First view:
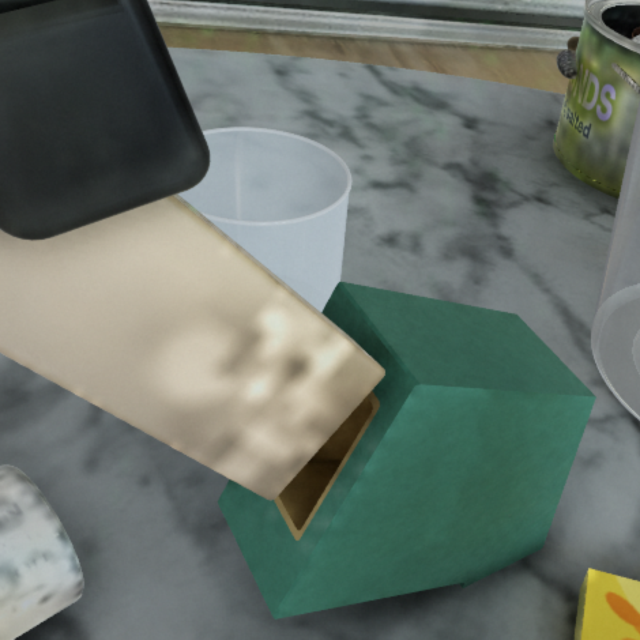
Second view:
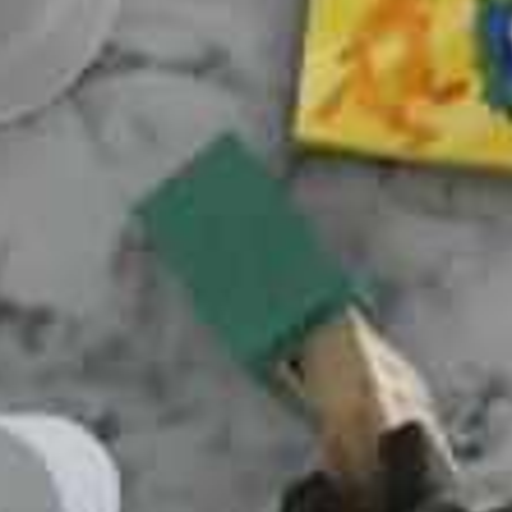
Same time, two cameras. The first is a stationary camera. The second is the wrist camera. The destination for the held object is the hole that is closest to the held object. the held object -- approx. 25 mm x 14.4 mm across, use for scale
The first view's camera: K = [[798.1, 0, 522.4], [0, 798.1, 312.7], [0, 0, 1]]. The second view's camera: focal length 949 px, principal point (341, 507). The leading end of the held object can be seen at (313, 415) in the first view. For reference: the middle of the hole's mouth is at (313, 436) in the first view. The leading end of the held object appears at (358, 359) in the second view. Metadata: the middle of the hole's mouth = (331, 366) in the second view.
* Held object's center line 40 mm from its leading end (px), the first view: (89, 260)
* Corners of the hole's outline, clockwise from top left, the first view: (327, 341), (374, 407), (298, 533), (260, 462)
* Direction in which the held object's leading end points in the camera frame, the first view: [0.49, 0.55, 0.68]
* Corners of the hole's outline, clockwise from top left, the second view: (277, 367), (343, 315), (379, 365), (320, 410)
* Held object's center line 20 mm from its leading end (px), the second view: (380, 425)
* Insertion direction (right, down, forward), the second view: [-0.53, -0.77, 0.36]
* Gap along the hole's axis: 0.77 cm
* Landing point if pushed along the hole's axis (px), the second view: (338, 333)
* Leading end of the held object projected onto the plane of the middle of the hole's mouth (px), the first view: (353, 416)
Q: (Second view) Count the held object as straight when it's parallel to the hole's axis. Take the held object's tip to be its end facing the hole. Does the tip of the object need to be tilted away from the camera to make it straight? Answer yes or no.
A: no
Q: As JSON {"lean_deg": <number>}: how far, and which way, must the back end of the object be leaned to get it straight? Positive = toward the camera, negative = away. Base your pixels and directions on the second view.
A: {"lean_deg": -24}
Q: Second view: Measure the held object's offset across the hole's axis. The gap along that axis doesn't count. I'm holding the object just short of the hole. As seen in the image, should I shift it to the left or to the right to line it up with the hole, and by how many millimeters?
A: To the left, 5.4 mm
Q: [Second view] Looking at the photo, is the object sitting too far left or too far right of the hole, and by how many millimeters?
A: Too far right, 5.4 mm
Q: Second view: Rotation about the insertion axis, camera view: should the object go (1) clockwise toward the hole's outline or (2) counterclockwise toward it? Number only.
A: 1
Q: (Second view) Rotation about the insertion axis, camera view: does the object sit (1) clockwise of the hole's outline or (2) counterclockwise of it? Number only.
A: 2
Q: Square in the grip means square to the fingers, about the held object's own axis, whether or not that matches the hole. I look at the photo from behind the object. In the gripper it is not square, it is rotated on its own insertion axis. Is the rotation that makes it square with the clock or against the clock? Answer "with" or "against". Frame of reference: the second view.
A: with
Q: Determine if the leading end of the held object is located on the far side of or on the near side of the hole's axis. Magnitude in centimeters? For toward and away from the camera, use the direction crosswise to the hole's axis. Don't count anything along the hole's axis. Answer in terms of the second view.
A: Near side, 0.94 cm
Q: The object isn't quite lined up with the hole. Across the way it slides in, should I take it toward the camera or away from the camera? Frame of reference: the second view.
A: away
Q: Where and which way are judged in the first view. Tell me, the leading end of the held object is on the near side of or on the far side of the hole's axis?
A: Near side
